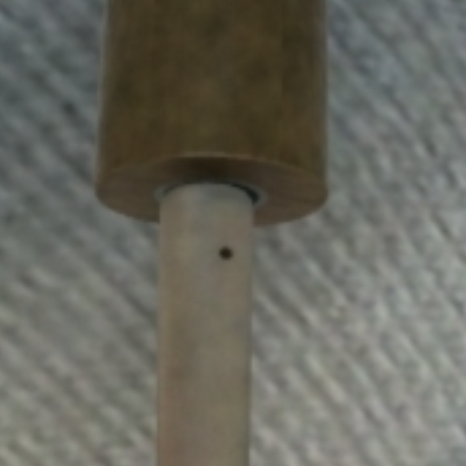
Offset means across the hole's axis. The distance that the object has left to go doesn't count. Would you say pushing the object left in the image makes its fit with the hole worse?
Yes
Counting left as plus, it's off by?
0.7 mm
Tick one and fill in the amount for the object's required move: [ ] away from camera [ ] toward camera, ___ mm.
Away from camera, 8.2 mm
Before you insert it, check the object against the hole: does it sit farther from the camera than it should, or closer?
Closer
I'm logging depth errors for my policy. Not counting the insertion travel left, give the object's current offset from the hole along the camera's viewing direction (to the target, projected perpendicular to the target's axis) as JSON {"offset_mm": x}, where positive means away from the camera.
{"offset_mm": -8.2}
